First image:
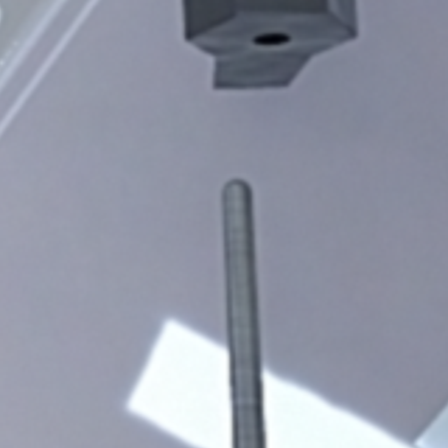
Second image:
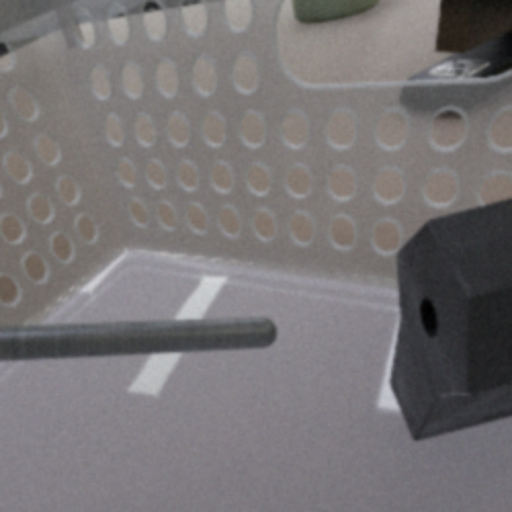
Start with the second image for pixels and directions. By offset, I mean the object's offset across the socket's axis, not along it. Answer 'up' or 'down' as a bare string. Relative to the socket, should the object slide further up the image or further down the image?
down

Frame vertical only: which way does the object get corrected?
Toward the bottom

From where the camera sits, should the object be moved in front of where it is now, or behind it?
in front

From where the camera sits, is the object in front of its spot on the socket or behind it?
behind

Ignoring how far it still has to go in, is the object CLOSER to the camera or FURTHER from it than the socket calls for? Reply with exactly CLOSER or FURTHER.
FURTHER

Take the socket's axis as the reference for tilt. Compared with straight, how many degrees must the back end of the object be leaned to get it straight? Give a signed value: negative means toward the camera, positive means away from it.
+13°

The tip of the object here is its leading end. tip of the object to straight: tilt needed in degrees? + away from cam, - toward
-13°

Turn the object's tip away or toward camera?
toward

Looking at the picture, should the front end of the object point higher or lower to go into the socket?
higher

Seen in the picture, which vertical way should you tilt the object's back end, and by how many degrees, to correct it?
Down, 11°
